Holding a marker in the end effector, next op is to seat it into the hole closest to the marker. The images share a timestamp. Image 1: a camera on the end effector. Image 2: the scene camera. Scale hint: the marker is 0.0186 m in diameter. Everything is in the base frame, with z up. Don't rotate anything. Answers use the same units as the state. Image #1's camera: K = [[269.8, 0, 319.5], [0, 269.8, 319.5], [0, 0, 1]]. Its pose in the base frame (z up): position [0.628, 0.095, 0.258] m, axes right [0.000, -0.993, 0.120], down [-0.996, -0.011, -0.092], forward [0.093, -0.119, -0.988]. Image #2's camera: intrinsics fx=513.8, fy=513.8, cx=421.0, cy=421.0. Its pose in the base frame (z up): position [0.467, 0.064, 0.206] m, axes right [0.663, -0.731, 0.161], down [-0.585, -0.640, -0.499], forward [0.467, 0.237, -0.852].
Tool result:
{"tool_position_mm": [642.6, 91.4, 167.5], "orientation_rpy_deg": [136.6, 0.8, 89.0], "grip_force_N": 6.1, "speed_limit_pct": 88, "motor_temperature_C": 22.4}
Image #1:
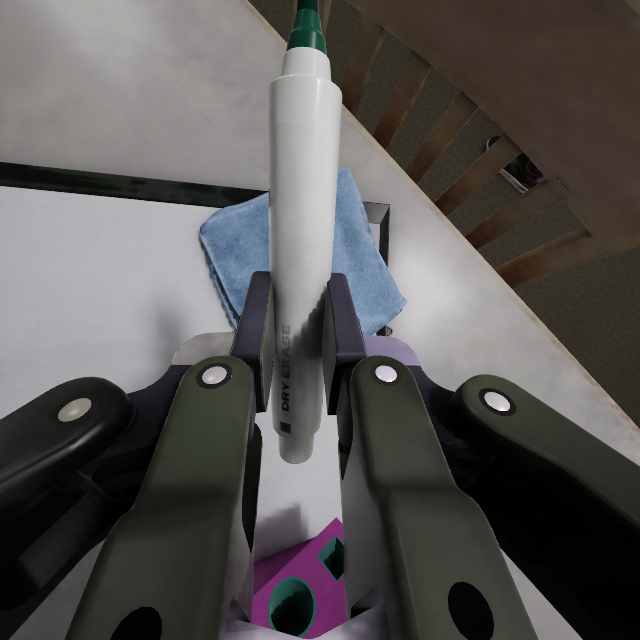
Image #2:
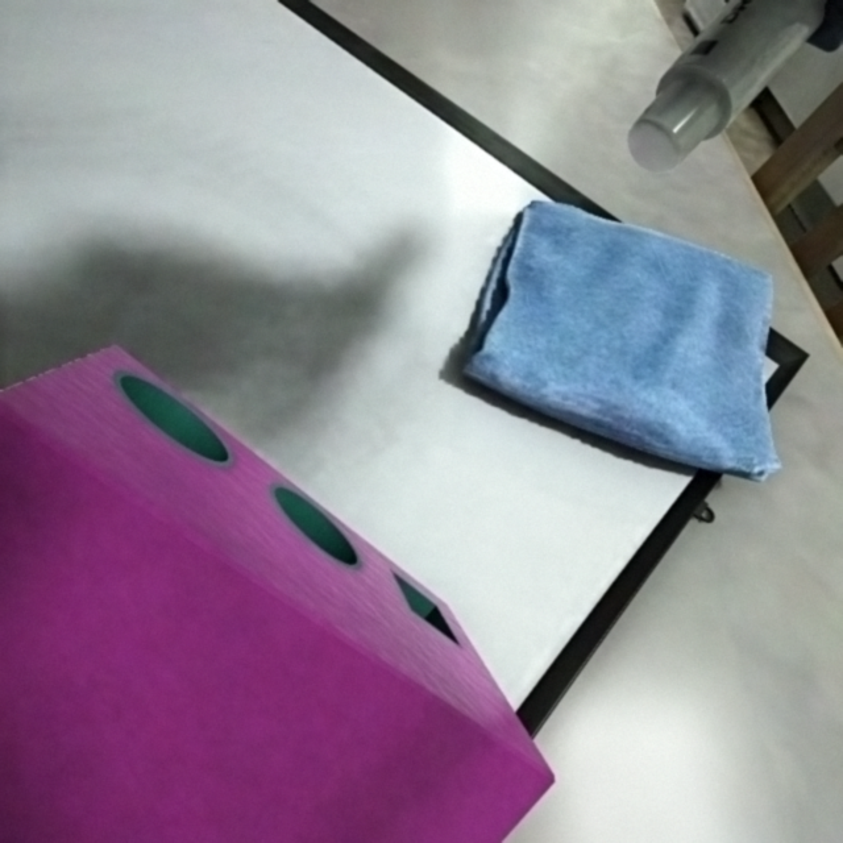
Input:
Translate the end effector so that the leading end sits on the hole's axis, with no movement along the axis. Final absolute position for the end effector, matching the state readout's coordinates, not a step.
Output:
[642.7, 88.7, 167.1]

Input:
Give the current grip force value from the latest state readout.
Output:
6.1 N
